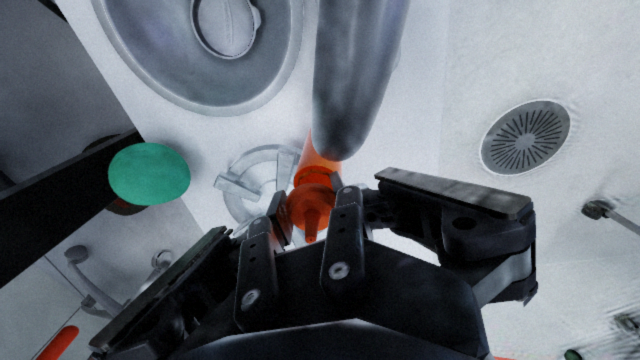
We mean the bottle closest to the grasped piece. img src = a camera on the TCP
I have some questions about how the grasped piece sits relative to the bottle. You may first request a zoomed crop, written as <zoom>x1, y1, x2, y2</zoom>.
<zoom>250, 140, 380, 270</zoom>
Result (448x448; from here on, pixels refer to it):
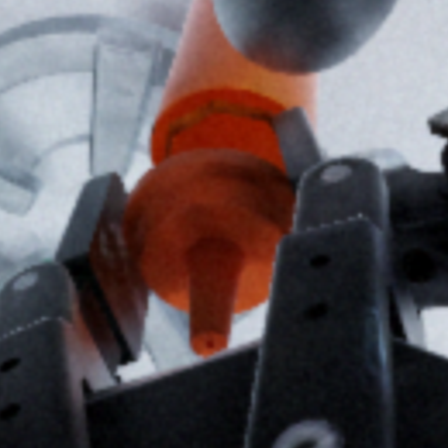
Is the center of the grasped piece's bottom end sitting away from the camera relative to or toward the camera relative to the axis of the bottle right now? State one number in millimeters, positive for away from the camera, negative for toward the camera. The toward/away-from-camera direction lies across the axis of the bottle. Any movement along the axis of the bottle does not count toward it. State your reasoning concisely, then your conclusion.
Leading end at [215, 221], bottle at [229, 168]
Gap along the axis ≈ 13.7 mm
Pushed straight on, it lands at [220, 180]
Its miss has a component of 12.6 px away from the camera
Scale that way ≈ 4.0 px/mm
Offset = 12.6 / 4.0 = 3.2 mm
Final answer: 3.2
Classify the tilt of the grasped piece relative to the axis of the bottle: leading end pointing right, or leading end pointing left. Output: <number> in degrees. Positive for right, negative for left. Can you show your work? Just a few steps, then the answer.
Leading end at [215, 221]
30 mm back along its center line: [218, 337]
If it were straight, that would be at [201, 336]
The difference has a component of 16.8 px right
At about 6.25 px/mm, that's 16.8 / 6.25 = 2.7 mm
Its rear end leans asin(2.7 / 30) = 5° that way, so its leading end points left
Final answer: -5
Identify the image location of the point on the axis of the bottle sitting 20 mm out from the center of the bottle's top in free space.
[223, 229]
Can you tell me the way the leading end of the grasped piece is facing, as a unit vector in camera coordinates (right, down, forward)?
[-0.04, -0.53, 0.85]
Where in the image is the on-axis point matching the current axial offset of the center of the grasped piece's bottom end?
[225, 209]
